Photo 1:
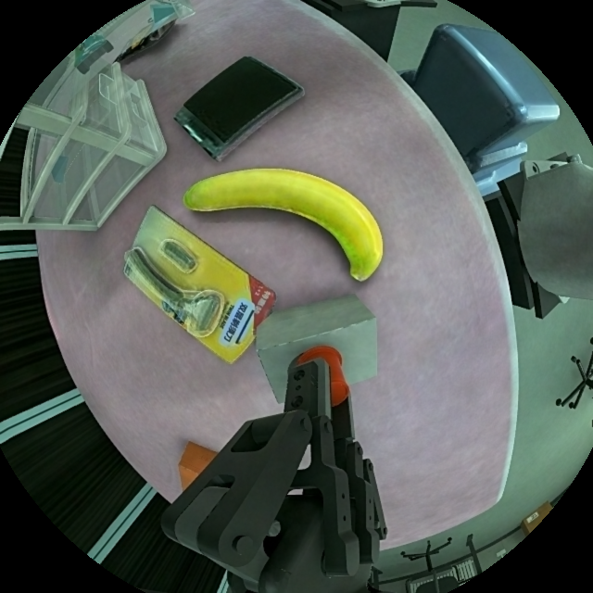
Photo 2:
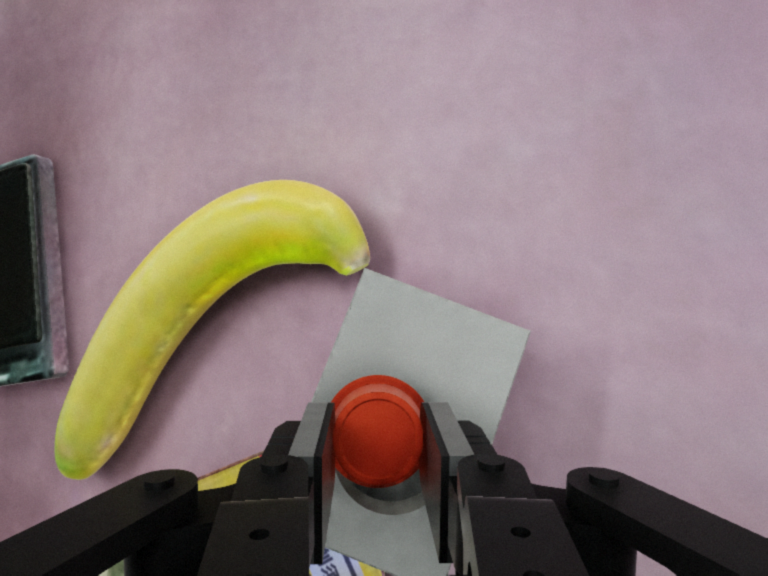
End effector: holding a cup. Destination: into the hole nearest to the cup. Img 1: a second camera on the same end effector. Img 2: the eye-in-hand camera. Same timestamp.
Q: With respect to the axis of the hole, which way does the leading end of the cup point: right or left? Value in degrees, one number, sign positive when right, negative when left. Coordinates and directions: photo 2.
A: 0
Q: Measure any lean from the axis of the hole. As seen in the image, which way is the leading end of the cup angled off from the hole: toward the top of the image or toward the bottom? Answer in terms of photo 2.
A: bottom
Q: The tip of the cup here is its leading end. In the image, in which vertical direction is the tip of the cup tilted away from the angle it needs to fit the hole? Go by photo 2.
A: Down
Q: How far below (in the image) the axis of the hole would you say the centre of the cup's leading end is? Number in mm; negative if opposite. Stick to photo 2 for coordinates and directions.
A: -7
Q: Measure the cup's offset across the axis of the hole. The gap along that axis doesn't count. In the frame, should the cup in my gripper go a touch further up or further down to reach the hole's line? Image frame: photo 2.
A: down
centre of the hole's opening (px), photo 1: (312, 370)
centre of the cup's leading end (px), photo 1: (318, 364)
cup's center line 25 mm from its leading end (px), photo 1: (329, 391)
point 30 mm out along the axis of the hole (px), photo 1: (322, 402)
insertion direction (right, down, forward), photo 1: [-0.15, -0.39, 0.91]
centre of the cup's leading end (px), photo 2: (377, 430)
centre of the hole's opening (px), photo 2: (392, 452)
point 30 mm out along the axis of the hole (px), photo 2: (395, 469)
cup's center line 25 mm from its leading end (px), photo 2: (378, 437)
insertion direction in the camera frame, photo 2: [-0.01, 0.16, 0.99]
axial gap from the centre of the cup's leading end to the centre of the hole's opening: 3 mm
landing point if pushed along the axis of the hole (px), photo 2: (377, 428)
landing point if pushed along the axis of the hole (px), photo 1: (317, 361)
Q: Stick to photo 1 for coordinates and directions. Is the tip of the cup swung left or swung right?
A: It's swung left.
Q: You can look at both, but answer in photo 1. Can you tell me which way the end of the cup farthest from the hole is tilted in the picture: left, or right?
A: Right
